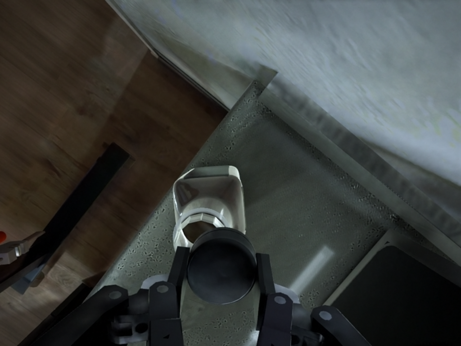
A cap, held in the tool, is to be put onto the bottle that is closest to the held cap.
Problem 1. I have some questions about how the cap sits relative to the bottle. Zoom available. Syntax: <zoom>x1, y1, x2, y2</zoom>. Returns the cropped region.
<zoom>150, 180, 310, 340</zoom>
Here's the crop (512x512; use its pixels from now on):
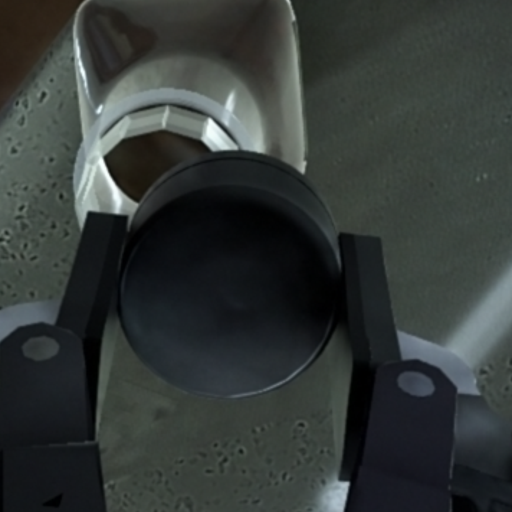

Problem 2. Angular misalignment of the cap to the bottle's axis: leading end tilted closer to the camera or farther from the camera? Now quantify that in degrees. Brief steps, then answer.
If it were straight, the cap would be seen about 20° from end-on
It's seen about 25° from end-on
Its rear end leans 25 - 20 = 5° farther from the camera, so its leading end points closer to the camera
So: 5 deg closer

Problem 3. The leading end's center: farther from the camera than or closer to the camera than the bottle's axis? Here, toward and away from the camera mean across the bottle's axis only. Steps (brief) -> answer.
Leading end at (232, 250), bottle at (161, 207)
Gap along the axis ≈ 14.9 mm
Pushed straight on, it lands at (233, 223)
Its miss has a component of 5.2 px farther from the camera
Scale that way ≈ 5.02 px/mm
Offset = 5.2 / 5.02 = 1.0 mm
So: Farther
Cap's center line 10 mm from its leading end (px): (231, 276)
